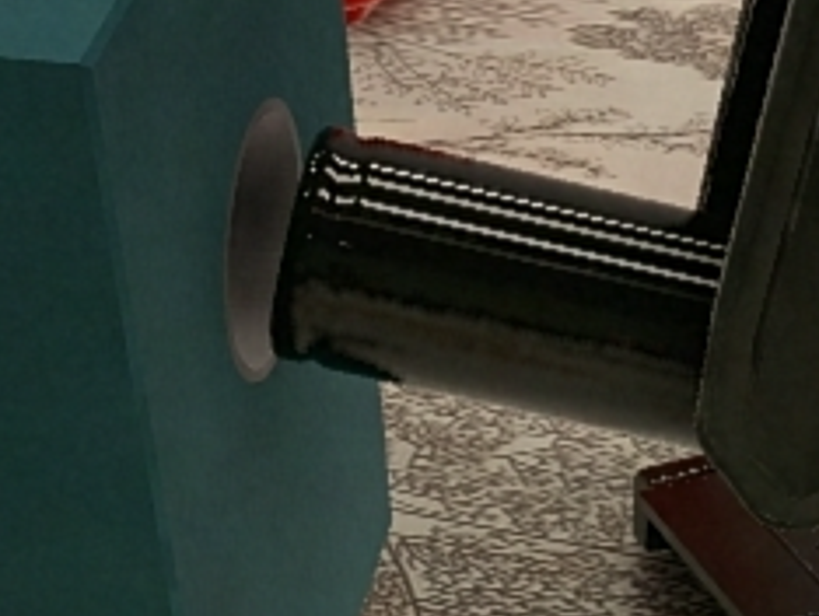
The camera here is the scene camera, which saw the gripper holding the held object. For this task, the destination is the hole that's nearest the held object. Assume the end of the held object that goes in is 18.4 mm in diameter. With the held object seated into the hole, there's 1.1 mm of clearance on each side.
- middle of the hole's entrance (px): (265, 240)
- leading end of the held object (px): (291, 239)
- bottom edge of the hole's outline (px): (255, 369)
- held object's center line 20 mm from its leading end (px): (544, 296)
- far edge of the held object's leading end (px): (298, 236)
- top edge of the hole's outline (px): (275, 111)
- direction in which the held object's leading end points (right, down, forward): [-0.97, -0.22, -0.10]
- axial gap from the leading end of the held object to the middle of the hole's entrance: 3.9 mm
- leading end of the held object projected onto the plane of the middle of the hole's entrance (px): (242, 234)
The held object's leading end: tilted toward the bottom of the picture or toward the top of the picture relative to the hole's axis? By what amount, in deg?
8° up
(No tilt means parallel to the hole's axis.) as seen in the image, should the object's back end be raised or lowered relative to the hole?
it should be raised.
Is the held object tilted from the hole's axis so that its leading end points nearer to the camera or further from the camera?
nearer
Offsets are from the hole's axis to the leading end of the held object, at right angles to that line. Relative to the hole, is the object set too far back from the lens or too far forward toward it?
Too far forward toward the lens, 6.8 mm.
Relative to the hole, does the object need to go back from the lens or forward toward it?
Back from the lens, 6.8 mm.
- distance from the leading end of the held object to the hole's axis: 6.8 mm
